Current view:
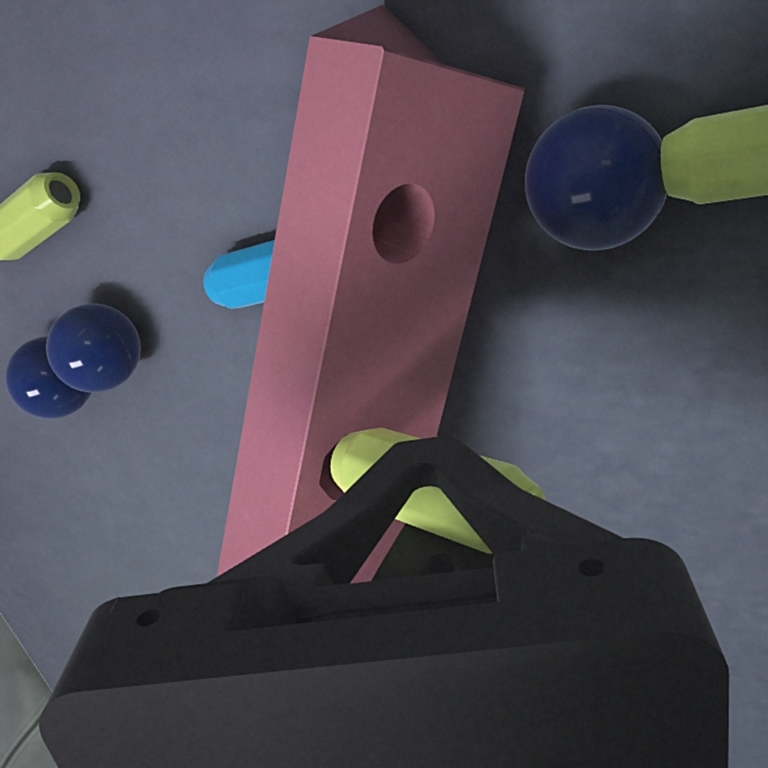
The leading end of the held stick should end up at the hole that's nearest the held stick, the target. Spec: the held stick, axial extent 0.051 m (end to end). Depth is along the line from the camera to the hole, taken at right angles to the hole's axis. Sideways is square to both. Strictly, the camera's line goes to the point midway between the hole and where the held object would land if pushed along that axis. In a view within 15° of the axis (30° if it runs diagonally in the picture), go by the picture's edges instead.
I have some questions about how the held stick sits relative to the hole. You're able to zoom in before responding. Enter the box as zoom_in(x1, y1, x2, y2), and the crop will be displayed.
zoom_in(230, 330, 430, 530)
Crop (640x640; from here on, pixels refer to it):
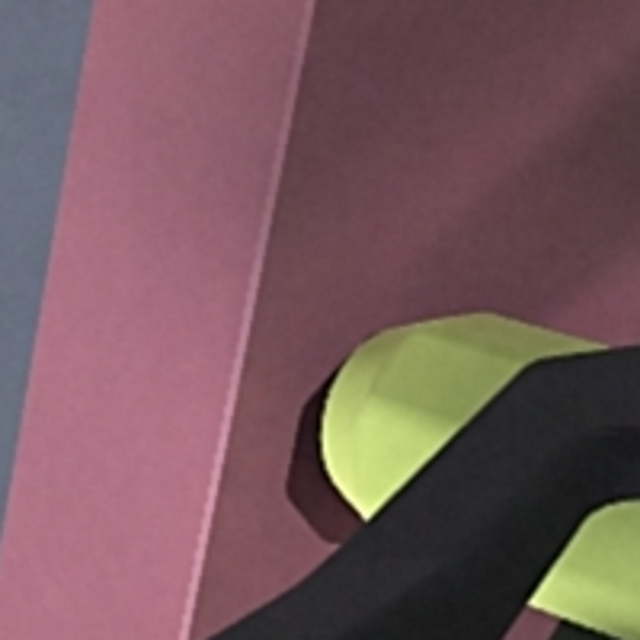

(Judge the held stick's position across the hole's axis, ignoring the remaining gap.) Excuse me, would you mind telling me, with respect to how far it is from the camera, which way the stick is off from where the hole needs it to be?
Too near the camera

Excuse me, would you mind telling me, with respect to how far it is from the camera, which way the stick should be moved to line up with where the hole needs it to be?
Farther from the camera

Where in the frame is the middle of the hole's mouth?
(387, 434)

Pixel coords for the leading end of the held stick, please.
(383, 414)

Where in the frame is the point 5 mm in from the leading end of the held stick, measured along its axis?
(430, 429)

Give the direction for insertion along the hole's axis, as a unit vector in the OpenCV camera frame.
[-0.62, -0.37, 0.69]

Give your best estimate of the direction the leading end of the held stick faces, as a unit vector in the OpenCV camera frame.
[-0.75, -0.18, 0.64]

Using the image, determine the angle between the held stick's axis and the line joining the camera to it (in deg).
49

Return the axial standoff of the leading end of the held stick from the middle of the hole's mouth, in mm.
5

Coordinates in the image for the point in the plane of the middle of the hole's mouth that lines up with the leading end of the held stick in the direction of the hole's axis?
(341, 383)
